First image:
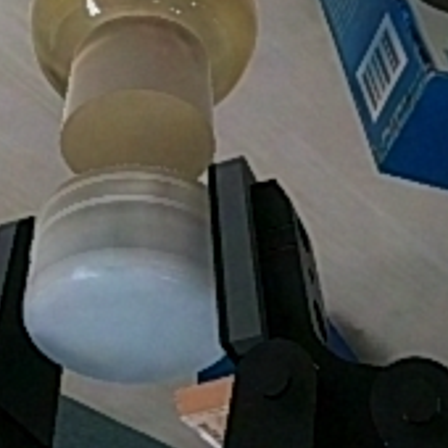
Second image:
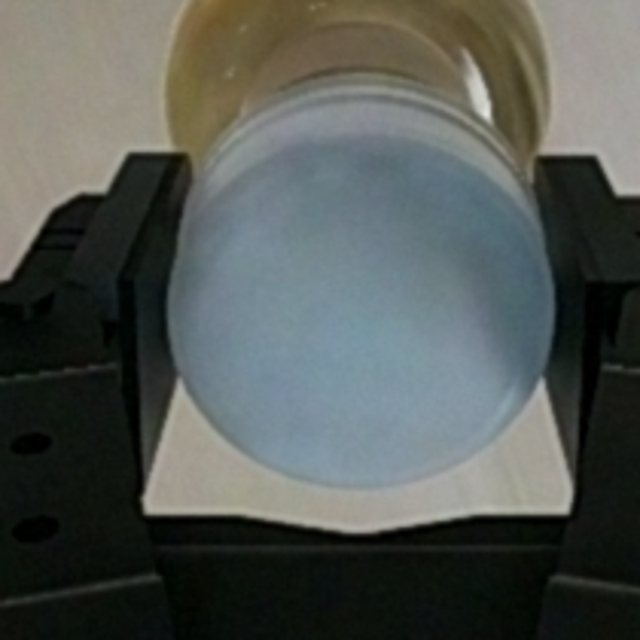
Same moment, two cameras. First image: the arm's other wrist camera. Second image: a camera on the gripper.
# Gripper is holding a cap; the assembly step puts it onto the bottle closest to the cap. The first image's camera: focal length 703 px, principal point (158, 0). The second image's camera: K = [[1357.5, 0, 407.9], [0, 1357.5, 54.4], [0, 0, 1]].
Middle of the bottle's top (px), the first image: (137, 146)
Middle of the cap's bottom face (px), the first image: (136, 234)
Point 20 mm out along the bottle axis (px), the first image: (133, 221)
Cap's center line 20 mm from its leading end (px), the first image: (131, 327)
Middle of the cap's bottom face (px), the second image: (361, 243)
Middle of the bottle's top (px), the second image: (358, 195)
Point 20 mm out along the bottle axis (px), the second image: (358, 257)
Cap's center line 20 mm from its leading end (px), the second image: (362, 327)
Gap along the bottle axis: 21 mm
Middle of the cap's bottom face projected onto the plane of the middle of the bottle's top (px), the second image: (361, 178)
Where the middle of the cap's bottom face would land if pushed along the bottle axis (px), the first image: (140, 153)
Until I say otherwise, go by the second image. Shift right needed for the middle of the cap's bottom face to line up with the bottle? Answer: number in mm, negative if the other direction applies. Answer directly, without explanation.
0
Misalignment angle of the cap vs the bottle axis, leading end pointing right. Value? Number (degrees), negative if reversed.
0
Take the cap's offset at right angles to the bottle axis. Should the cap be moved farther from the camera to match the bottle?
Yes
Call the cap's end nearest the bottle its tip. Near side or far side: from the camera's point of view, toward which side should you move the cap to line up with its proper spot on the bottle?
Far side
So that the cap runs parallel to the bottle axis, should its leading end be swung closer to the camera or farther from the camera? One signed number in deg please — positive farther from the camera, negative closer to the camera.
2
